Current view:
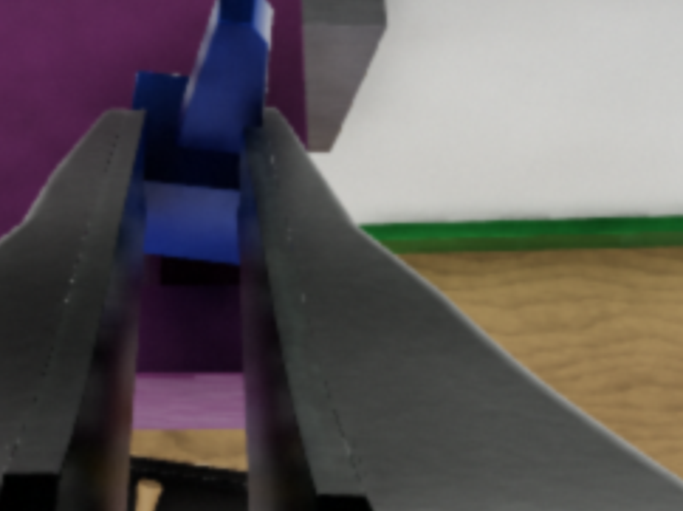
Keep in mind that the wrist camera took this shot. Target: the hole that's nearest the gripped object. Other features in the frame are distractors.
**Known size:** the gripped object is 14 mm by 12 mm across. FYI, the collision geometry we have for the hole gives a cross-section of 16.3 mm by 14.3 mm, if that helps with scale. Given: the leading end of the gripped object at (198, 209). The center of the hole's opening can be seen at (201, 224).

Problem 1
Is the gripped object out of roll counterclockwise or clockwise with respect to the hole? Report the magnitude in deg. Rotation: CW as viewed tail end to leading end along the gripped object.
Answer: Clockwise, 7 degrees
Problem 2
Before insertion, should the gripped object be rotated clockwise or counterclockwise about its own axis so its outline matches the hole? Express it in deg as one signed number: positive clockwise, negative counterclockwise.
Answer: -7
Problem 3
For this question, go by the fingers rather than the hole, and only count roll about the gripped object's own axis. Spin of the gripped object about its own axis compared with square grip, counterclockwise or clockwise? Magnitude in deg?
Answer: Clockwise, 6 degrees
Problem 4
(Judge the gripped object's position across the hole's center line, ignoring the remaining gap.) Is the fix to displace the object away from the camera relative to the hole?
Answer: No
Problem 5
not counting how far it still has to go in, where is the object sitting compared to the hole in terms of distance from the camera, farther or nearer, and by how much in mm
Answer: farther, 1.6 mm
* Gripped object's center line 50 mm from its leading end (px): (191, 37)
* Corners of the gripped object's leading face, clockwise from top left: (148, 155), (260, 168), (250, 266), (133, 252)
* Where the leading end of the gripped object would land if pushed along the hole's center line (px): (198, 211)
